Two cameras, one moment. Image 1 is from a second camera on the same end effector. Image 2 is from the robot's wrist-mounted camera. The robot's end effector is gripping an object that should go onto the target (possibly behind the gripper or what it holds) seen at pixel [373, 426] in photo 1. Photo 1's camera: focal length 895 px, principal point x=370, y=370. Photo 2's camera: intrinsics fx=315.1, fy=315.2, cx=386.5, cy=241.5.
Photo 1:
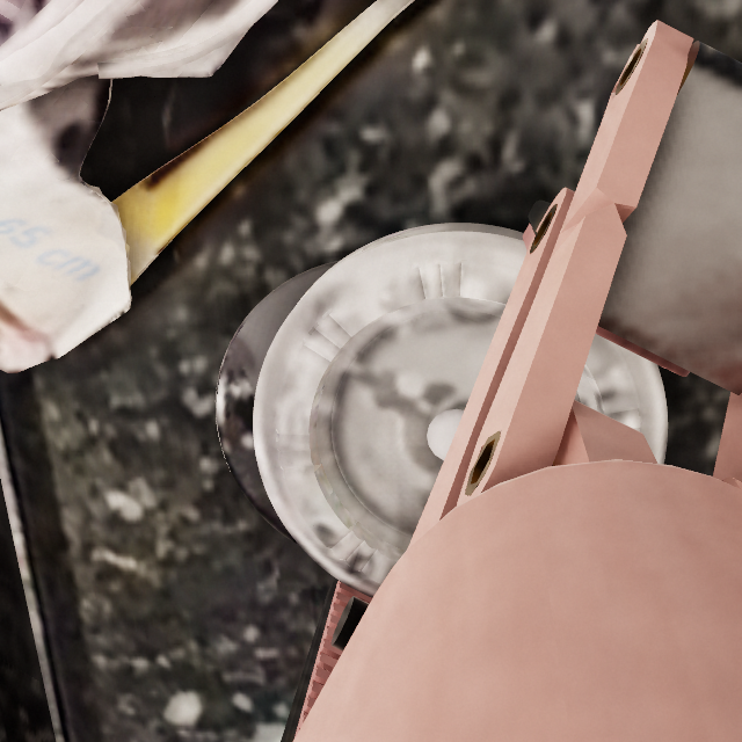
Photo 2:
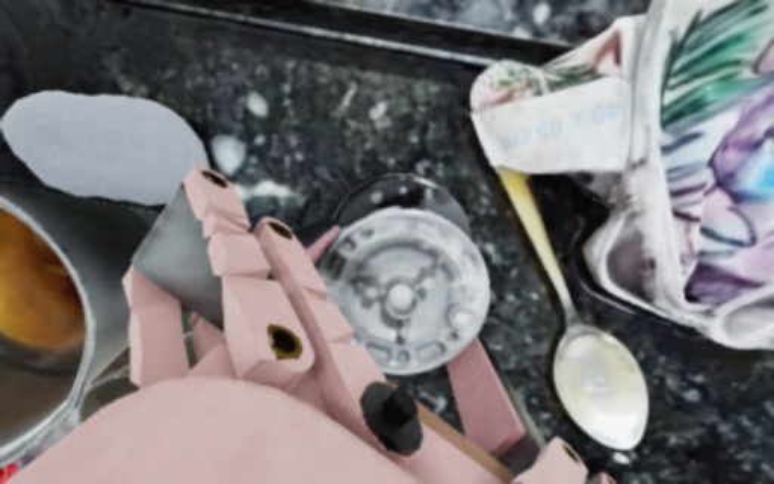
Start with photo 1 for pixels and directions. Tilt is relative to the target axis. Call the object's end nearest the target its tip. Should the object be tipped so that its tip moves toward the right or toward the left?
Its tip should move toward the right.

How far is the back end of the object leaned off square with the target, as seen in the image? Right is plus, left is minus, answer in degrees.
3°

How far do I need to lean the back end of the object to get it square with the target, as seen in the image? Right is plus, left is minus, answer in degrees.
-3°

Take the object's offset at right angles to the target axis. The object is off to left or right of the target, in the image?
Right

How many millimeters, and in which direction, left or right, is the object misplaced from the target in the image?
15.7 mm, right

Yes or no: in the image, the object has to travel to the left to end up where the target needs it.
Yes

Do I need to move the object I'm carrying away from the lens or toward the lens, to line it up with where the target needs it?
I need to move it away from the lens.

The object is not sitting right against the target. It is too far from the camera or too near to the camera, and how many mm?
Too near to the camera, by 8.9 mm.
